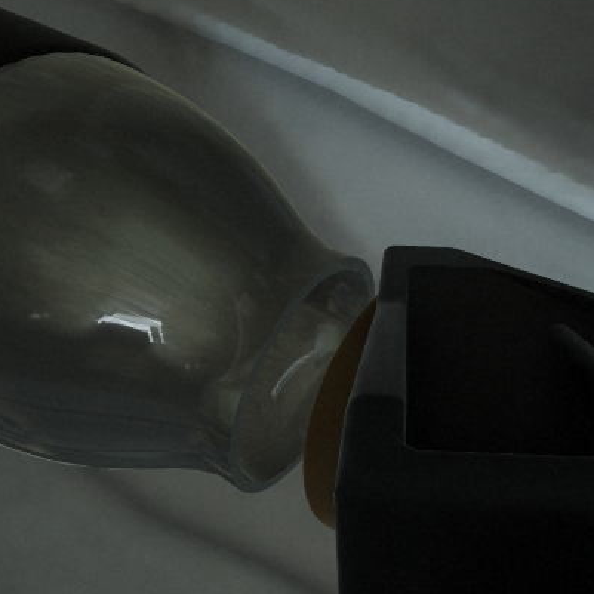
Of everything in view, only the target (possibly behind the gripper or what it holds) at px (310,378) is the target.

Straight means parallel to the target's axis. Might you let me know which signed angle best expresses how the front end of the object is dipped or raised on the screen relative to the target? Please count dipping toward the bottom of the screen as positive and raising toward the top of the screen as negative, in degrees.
+2°
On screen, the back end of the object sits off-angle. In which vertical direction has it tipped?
Up
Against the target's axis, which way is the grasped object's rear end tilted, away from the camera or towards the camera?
Towards
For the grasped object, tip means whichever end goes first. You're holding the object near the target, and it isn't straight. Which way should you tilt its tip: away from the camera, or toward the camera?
toward
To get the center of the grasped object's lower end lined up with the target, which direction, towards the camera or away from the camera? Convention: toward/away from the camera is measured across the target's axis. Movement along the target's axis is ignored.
Towards
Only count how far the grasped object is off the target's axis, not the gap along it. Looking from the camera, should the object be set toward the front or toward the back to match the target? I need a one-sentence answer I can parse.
It should be set toward the front.
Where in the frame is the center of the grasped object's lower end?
(390, 398)
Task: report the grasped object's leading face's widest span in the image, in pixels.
281 px
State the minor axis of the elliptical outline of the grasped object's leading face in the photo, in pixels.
125 px
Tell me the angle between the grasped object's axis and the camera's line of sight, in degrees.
64°
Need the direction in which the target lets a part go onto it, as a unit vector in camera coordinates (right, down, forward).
[-0.87, -0.43, 0.25]
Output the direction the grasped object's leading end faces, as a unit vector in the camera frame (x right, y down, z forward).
[-0.82, -0.36, 0.44]
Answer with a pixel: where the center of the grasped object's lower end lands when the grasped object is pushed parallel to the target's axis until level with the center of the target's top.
(349, 378)
